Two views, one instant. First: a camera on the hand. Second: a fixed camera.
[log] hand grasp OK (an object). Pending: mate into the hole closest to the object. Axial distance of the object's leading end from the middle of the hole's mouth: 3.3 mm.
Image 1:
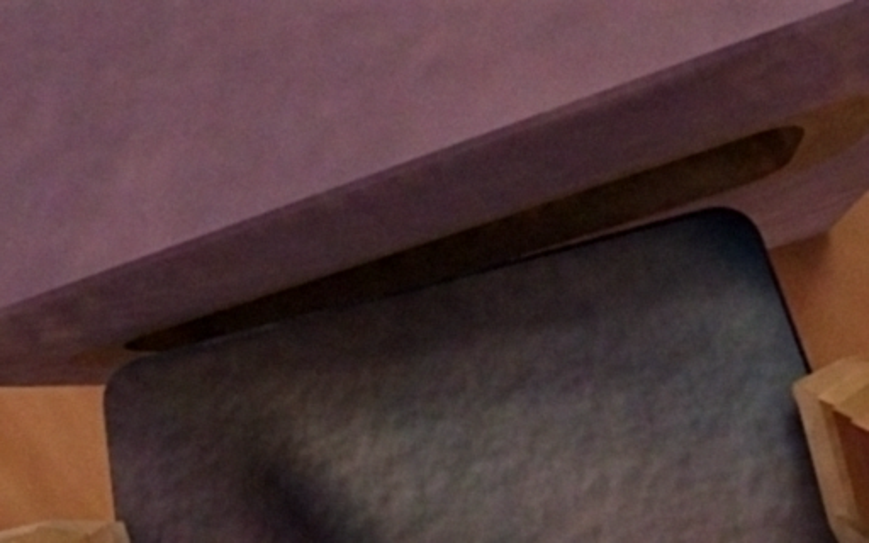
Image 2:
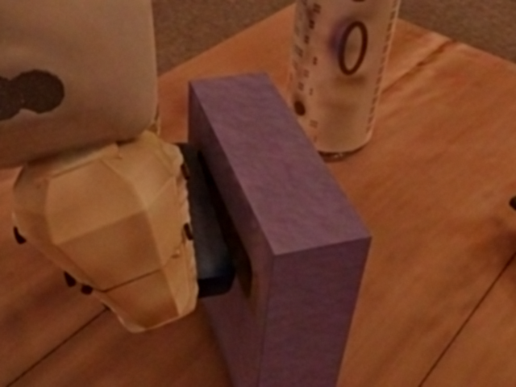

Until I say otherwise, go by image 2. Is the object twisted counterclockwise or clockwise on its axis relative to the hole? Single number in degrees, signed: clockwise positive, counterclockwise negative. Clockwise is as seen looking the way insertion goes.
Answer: 11
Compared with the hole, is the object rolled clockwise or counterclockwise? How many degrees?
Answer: clockwise, 11°
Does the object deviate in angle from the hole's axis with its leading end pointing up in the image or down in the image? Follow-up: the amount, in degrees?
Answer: down, 3°
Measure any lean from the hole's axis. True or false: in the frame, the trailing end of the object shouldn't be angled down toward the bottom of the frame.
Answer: False
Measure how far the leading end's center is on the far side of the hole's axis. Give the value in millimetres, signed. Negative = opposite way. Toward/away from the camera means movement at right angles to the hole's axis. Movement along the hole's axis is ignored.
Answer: 2.1
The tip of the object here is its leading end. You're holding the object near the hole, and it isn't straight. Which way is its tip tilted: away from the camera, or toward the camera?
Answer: away
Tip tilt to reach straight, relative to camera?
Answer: 3° toward the camera.
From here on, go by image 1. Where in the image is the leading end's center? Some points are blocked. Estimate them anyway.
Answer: (420, 294)
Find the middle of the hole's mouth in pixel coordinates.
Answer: (445, 260)
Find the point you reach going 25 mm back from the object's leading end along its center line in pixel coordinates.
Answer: (467, 496)
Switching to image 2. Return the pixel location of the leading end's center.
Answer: (212, 213)
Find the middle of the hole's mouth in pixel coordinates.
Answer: (221, 219)
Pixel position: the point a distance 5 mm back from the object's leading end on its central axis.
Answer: (202, 214)
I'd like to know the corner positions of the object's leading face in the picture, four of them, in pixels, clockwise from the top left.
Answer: (194, 141), (239, 273), (232, 292), (190, 162)
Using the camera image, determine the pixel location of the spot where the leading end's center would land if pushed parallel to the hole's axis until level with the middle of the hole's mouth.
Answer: (219, 212)
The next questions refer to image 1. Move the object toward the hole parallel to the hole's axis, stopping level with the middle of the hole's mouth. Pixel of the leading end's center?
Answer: (413, 268)
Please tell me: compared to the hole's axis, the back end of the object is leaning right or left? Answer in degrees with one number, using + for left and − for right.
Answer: 1
